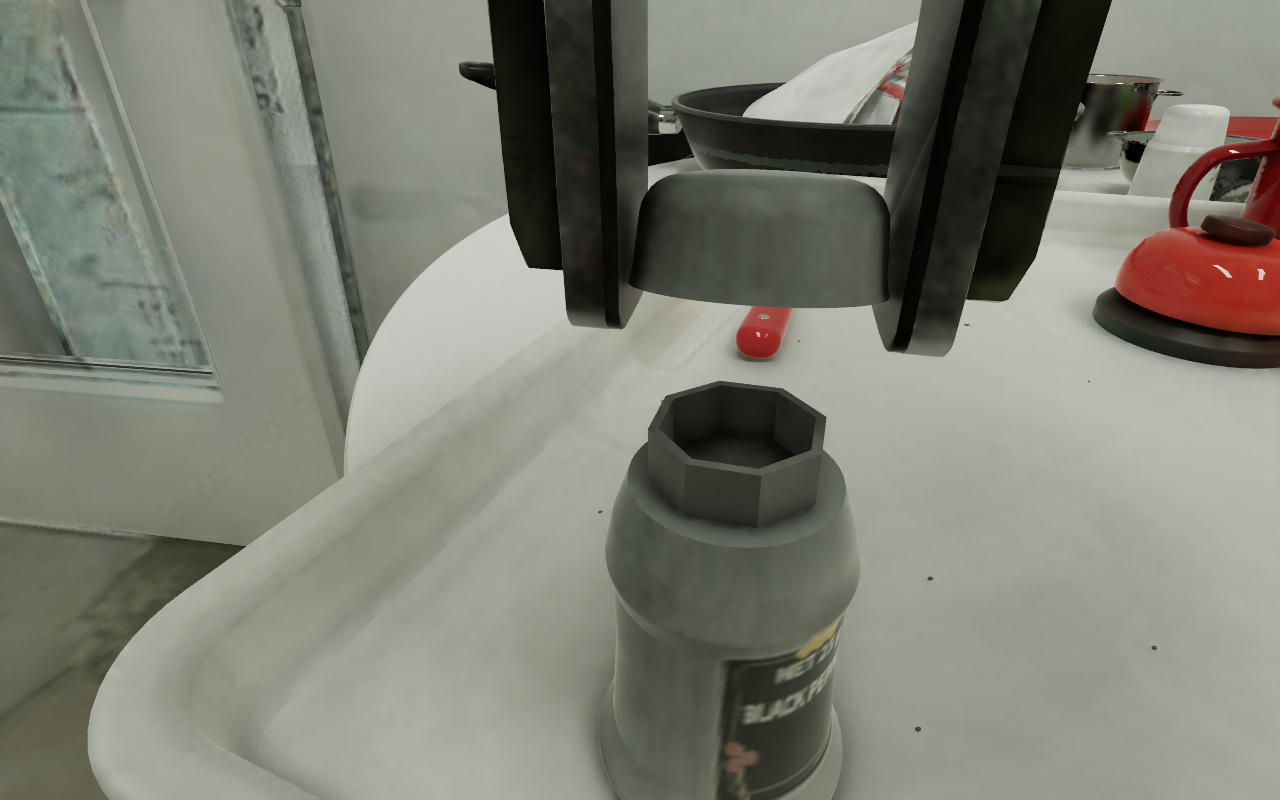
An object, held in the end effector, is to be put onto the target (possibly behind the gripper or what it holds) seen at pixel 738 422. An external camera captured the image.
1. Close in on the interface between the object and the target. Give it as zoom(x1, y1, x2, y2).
zoom(530, 100, 1000, 570)
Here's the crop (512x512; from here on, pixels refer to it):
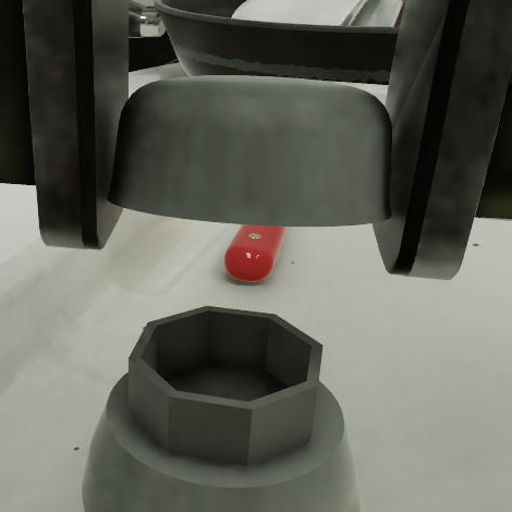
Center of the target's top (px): [226, 351]
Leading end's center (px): [245, 203]
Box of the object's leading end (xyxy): [106, 186, 391, 226]
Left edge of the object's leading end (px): [108, 195]
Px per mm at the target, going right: 7.9
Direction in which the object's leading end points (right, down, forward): [-0.04, 0.96, 0.29]
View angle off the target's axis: 59°
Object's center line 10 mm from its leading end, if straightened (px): [251, 112]
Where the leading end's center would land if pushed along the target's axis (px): [234, 358]
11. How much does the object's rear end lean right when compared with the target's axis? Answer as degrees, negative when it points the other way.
+1
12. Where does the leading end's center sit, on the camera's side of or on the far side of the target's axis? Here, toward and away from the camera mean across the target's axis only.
Camera's side
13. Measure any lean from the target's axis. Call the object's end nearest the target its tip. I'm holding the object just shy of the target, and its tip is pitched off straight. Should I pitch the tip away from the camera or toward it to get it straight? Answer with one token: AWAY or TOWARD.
AWAY
